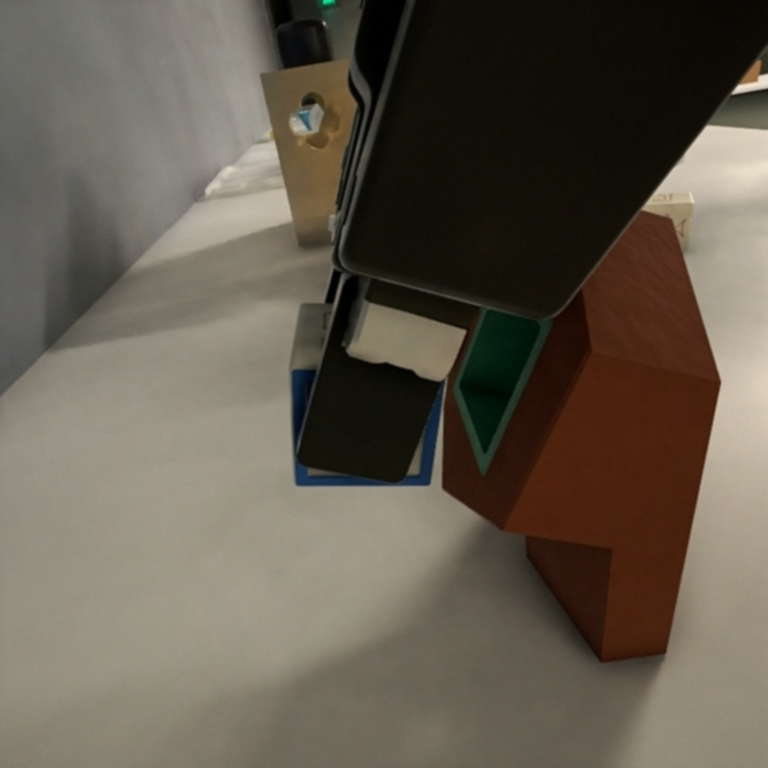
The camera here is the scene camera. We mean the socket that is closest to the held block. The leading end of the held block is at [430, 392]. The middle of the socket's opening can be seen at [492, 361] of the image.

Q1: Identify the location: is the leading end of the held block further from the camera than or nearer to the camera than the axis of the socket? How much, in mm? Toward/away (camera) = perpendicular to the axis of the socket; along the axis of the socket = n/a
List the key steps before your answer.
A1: Leading end at [430, 392], socket at [492, 361]
Gap along the axis ≈ 12.0 mm
Pushed straight in, it lands at [479, 402]
Its miss has a component of 4.4 px further from the camera
Scale that way ≈ 1.58 px/mm
Offset = 4.4 / 1.58 = 2.8 mm
So: 2.8 mm further
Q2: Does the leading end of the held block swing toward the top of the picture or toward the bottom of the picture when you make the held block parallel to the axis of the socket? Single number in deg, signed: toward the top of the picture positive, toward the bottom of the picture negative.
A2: -11
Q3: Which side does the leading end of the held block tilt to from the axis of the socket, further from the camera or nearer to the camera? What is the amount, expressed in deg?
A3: 4 deg nearer
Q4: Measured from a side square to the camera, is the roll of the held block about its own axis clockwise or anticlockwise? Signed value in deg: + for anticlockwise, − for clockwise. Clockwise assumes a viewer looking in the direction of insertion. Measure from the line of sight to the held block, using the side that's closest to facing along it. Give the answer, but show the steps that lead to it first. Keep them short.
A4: Across its leading end, its midline runs from [423, 445] to [437, 333]
Square to the camera, that would run from [429, 459] to [431, 326]
So it's rolled about 33° clockwise
So: -33
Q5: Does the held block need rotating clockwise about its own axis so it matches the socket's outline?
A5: No
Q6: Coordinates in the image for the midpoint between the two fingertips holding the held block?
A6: [345, 420]
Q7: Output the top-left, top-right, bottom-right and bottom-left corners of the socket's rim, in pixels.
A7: [500, 275], [541, 327], [484, 457], [458, 385]
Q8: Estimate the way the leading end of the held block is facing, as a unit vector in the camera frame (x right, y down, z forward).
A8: [1.00, 0.01, 0.09]
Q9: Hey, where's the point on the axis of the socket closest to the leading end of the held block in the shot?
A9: [442, 350]
